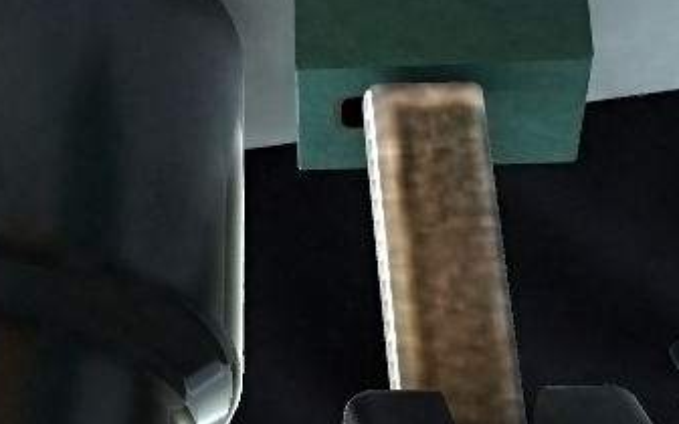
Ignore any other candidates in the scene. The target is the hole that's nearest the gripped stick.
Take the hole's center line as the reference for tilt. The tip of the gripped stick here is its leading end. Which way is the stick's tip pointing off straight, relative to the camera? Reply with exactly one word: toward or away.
toward
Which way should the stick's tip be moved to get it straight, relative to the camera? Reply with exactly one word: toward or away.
away
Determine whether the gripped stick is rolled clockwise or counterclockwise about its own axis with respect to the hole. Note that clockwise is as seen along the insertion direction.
Clockwise
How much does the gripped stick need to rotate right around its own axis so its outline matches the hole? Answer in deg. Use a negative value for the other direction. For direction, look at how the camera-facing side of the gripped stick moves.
-4
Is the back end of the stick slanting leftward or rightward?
It slants rightward.
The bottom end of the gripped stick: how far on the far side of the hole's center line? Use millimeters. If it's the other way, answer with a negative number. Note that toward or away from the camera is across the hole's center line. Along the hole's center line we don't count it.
-4.5
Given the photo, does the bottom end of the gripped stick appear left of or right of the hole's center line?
Right
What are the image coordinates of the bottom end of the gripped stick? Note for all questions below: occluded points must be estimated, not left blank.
(421, 91)
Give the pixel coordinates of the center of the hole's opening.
(403, 111)
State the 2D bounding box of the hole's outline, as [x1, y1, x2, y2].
[340, 93, 468, 128]
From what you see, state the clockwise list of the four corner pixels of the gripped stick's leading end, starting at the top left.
(364, 80), (483, 76), (477, 101), (360, 105)
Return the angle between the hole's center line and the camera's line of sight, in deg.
54
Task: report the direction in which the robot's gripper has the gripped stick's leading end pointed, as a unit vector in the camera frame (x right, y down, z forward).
[0.00, -0.87, 0.49]
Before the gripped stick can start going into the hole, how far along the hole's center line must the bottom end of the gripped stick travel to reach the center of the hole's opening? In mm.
1.2 mm
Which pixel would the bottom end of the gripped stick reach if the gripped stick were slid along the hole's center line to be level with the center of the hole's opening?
(420, 80)
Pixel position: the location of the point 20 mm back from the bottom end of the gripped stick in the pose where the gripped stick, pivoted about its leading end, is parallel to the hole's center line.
(430, 277)
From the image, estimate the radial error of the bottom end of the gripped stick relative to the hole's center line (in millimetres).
4.8
